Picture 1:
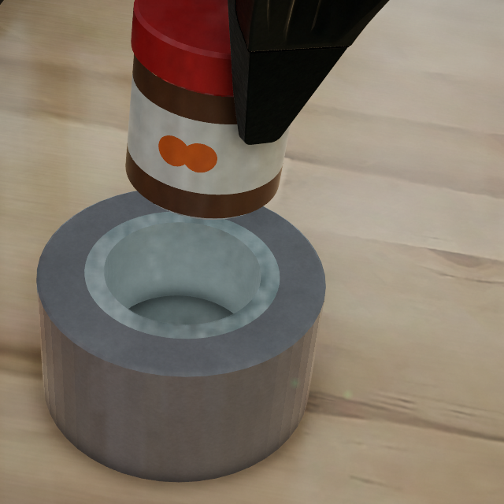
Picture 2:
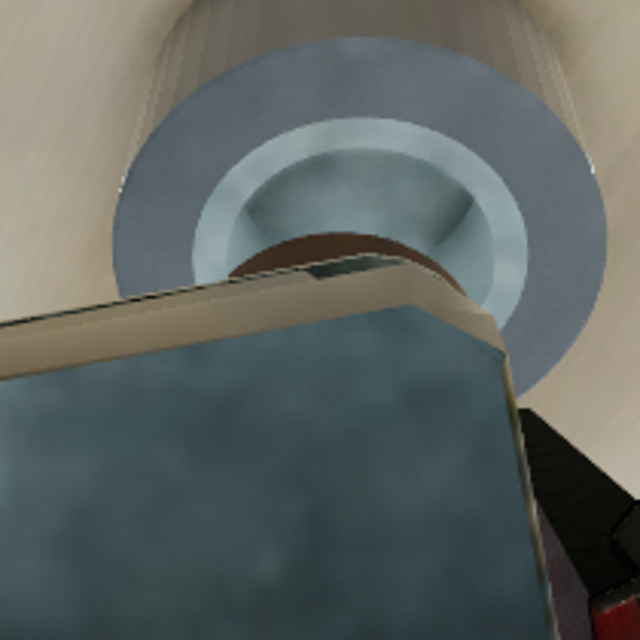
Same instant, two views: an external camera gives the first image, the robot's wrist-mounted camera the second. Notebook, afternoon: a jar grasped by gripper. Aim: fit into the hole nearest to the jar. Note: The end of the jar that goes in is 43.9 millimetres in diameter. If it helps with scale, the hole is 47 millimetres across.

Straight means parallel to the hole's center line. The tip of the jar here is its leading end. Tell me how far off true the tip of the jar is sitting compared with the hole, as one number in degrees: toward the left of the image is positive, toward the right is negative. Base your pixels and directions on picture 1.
3°
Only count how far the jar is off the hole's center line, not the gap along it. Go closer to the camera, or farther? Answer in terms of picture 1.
Closer.
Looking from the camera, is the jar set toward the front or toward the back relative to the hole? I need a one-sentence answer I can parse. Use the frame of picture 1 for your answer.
It is set toward the back.
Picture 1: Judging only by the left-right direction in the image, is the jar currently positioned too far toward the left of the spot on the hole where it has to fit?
No
